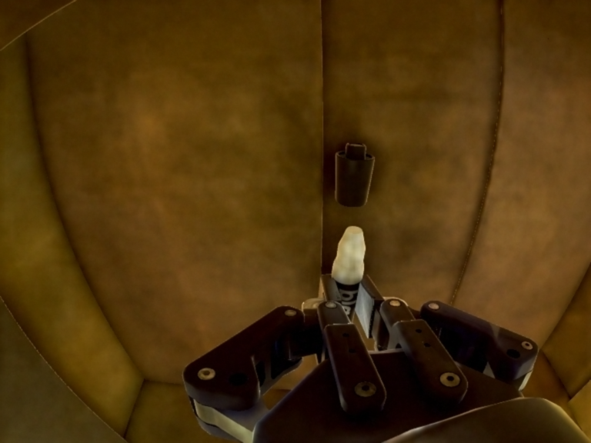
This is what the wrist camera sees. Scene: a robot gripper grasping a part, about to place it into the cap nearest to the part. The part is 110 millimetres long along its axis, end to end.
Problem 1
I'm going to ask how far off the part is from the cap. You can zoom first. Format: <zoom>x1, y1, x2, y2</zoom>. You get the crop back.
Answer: <zoom>240, 170, 400, 330</zoom>
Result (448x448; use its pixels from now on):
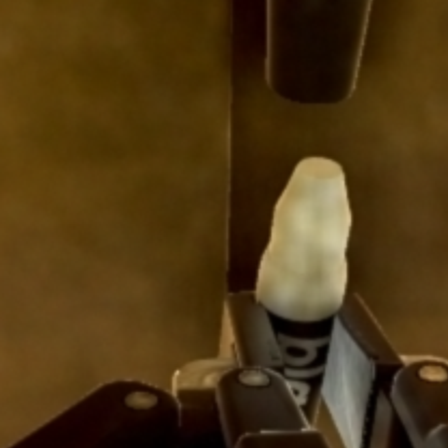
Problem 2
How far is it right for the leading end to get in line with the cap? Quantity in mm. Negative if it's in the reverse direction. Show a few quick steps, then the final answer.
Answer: Leading end at (320, 167), cap at (310, 85)
Gap along the axis ≈ 15.0 mm
Pushed straight in, it lands at (329, 91)
Its miss has a component of 20.3 px right
Scale that way ≈ 5.75 px/mm
Offset = 20.3 / 5.75 = 3.5 mm
Answer: -3.5
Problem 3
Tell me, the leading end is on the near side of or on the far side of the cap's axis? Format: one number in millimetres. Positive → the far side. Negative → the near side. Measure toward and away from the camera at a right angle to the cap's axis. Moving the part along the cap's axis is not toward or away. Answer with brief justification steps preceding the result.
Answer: Leading end at (320, 167), cap at (310, 85)
Gap along the axis ≈ 15.0 mm
Pushed straight in, it lands at (329, 91)
Its miss has a component of 3.9 px to the near side
Scale that way ≈ 2.23 px/mm
Offset = 3.9 / 2.23 = 1.7 mm
Answer: -1.7
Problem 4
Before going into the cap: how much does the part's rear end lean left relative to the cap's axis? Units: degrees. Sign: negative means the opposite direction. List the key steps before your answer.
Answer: Leading end at (320, 167)
30 mm back along its center line: (298, 299)
If it were straight, that would be at (301, 299)
The difference has a component of 3.0 px left
At about 4.99 px/mm, that's 3.0 / 4.99 = 0.6 mm
Its rear end leans asin(0.6 / 30) = 1° that way, so its leading end points right
Answer: 1
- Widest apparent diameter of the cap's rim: 84 px
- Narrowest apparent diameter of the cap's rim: 32 px
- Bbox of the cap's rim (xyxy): [268, 69, 351, 102]
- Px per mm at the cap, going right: 5.7
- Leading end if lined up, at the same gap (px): (301, 160)
